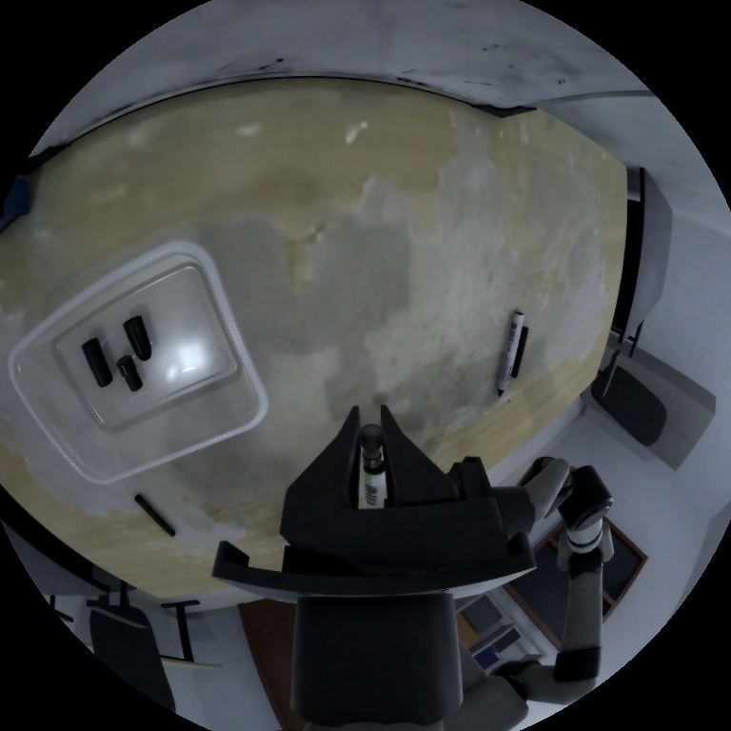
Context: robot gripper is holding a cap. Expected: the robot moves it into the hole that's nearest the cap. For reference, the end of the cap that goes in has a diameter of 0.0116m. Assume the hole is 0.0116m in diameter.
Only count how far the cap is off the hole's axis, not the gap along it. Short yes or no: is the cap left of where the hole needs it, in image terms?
Yes
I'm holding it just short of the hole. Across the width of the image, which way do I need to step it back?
To the right.
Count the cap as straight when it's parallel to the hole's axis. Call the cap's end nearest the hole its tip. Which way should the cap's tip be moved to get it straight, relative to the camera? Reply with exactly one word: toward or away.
away
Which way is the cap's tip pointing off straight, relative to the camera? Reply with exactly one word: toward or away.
toward
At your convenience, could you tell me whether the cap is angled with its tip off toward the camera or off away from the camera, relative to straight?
Toward
